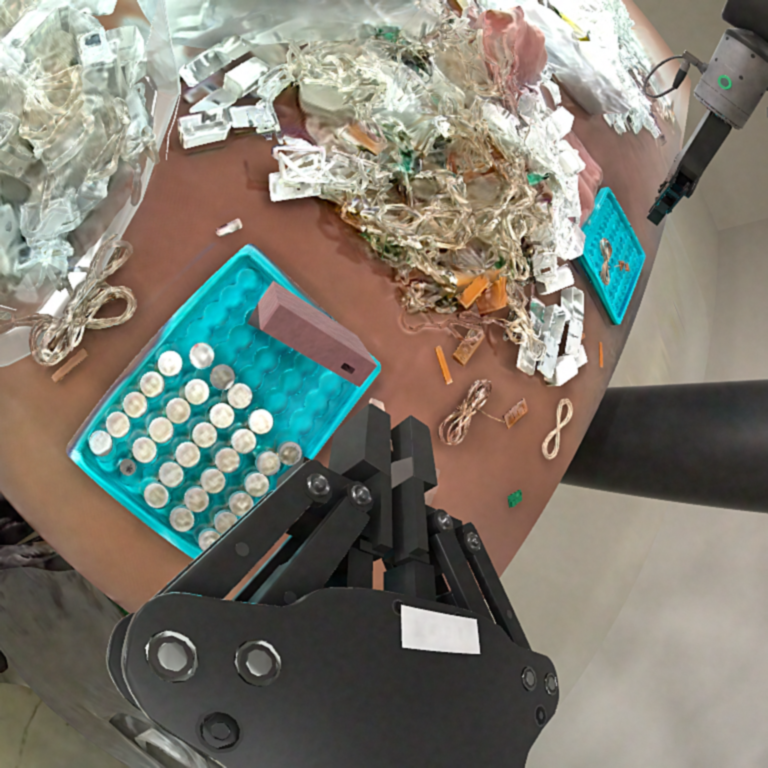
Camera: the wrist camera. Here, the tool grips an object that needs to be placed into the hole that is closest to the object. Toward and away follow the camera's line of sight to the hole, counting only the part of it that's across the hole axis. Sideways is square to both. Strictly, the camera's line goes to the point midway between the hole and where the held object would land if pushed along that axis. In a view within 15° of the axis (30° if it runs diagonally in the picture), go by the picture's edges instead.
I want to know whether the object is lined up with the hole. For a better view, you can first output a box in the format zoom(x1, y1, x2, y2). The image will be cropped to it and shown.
zoom(320, 320, 420, 420)
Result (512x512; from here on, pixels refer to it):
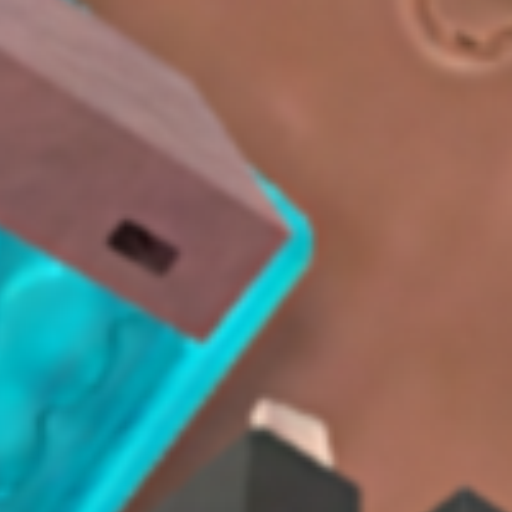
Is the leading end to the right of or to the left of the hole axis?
Right
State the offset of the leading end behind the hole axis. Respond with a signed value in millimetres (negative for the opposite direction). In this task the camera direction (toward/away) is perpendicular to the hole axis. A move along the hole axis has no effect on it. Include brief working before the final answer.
Leading end at [287, 418], hole at [143, 248]
Gap along the axis ≈ 20.0 mm
Pushed straight in, it lands at [197, 259]
Its miss has a component of 35.5 px away from the viewer
Scale that way ≈ 12.96 px/mm
Offset = 35.5 / 12.96 = 2.7 mm
Answer: +2.7
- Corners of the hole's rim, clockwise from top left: [124, 217], [182, 252], [161, 278], [103, 244]
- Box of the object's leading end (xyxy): [249, 395, 325, 440]
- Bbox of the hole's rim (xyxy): [103, 217, 182, 278]
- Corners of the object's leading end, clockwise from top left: [262, 395], [325, 420], [313, 440], [249, 415]
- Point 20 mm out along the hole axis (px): [227, 407]
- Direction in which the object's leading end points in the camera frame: [-0.12, -0.53, 0.84]
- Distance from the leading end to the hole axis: 3.9 mm
